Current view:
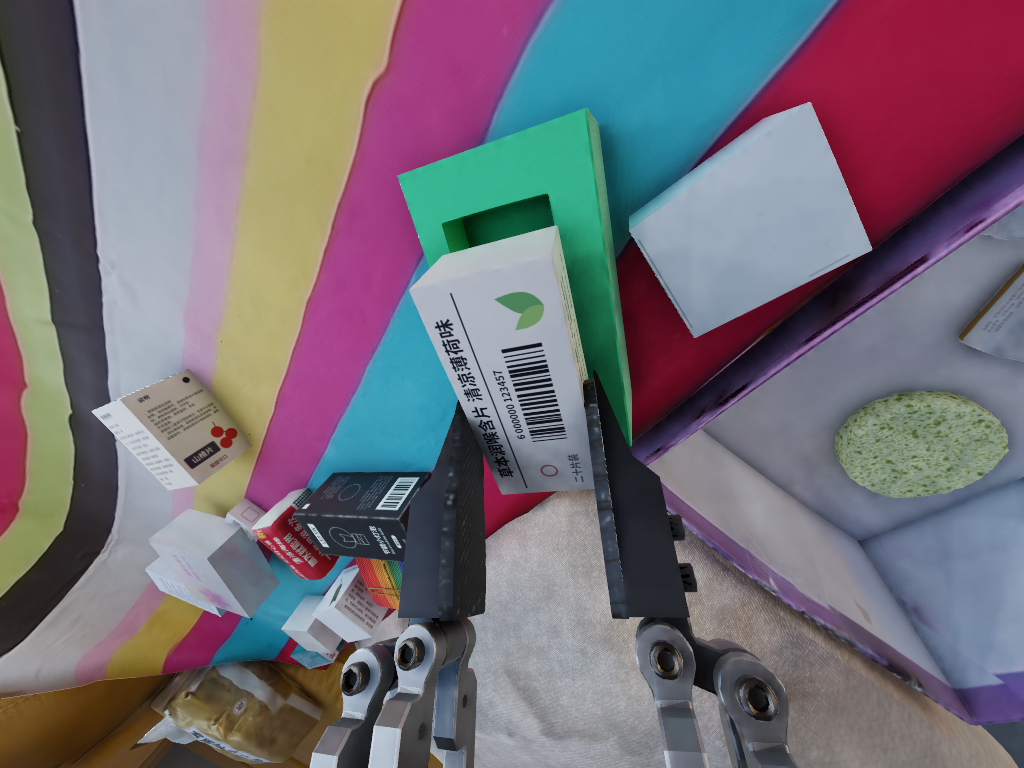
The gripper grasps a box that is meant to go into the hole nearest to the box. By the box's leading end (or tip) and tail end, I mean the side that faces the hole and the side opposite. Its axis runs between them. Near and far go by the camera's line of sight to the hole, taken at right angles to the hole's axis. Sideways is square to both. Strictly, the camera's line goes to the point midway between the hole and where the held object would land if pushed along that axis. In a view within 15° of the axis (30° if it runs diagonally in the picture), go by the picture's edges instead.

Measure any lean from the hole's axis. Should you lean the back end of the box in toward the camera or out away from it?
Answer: toward
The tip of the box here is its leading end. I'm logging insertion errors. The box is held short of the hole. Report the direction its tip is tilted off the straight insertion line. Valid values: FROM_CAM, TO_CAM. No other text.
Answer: TO_CAM
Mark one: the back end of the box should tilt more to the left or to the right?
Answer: left
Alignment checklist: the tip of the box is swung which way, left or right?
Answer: left
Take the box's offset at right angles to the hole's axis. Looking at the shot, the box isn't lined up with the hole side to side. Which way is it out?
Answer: Right
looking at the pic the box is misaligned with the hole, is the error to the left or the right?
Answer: to the right
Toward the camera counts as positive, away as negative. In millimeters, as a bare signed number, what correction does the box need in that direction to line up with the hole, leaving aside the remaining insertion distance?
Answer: 3
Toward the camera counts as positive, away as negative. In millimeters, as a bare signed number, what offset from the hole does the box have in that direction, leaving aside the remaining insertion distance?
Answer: -3
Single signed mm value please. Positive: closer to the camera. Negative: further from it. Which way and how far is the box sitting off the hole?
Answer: -3
